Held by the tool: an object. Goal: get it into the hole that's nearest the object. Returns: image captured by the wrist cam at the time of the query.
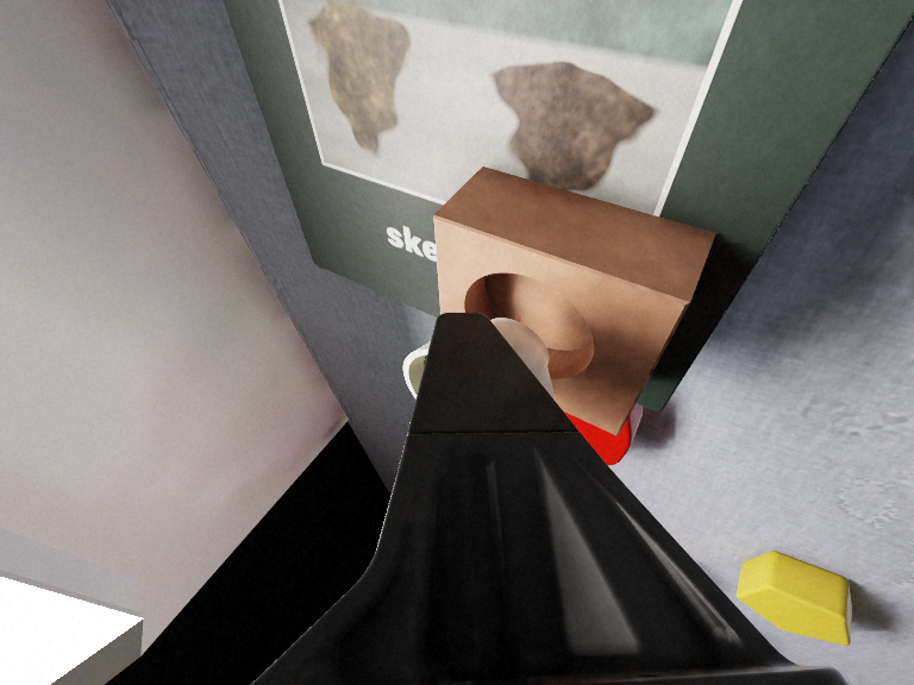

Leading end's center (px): (515, 345)
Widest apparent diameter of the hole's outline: 142 px
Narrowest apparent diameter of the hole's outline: 89 px
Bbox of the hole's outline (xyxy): [464, 272, 594, 378]
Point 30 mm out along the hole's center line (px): (471, 412)
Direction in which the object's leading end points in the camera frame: [0.54, -0.67, 0.51]
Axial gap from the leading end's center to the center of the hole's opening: 4.8 mm
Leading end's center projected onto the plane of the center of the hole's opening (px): (523, 334)

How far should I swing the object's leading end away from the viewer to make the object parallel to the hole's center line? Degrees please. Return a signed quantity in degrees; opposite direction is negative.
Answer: 1.2

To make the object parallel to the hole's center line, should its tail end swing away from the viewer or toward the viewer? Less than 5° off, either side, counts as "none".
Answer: none

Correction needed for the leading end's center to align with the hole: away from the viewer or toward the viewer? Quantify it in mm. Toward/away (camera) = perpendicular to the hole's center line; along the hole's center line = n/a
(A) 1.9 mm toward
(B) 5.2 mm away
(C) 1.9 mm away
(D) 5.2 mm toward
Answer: A

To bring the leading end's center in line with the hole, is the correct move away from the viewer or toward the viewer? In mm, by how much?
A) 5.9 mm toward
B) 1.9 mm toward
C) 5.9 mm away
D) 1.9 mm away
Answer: B

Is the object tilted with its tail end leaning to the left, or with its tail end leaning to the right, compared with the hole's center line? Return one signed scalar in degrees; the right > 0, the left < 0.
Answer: -1.8

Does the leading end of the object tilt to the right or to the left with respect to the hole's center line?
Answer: Right
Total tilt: 2.2°
